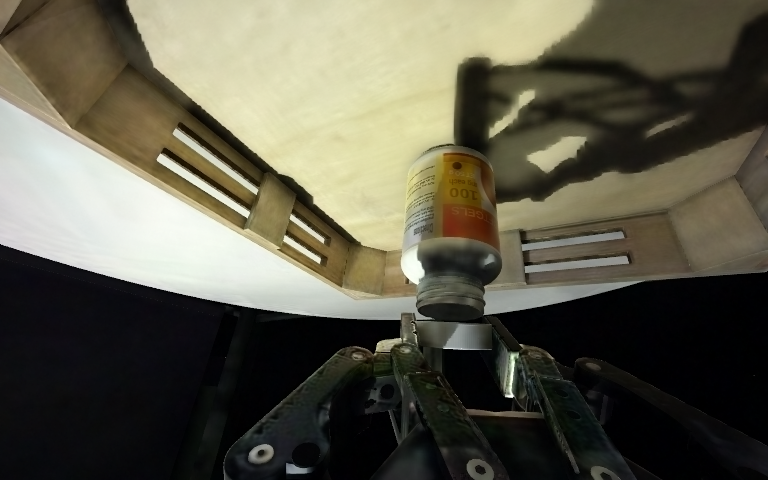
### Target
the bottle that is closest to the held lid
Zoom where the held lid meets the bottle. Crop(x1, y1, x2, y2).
crop(390, 250, 530, 390)
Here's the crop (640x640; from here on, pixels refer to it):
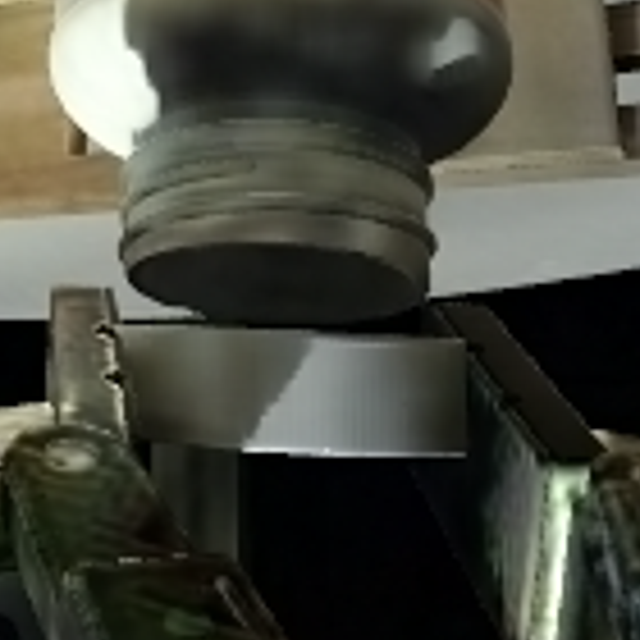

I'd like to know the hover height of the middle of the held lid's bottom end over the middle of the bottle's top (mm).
6 mm

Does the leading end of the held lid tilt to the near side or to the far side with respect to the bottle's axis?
Near side

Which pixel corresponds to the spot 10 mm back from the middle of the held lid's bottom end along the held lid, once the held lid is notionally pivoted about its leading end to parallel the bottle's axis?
(277, 424)

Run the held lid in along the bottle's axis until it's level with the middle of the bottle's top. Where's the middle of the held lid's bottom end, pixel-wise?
(276, 278)

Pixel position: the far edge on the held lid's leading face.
(276, 334)

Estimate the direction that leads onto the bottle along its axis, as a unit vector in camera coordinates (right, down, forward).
[0.10, -0.87, 0.47]

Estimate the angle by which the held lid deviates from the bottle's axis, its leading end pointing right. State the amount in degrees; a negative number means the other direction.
0

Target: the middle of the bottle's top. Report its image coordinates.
(274, 286)

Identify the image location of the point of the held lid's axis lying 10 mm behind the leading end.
(278, 426)

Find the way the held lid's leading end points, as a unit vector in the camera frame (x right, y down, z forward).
[0.04, -0.96, 0.27]
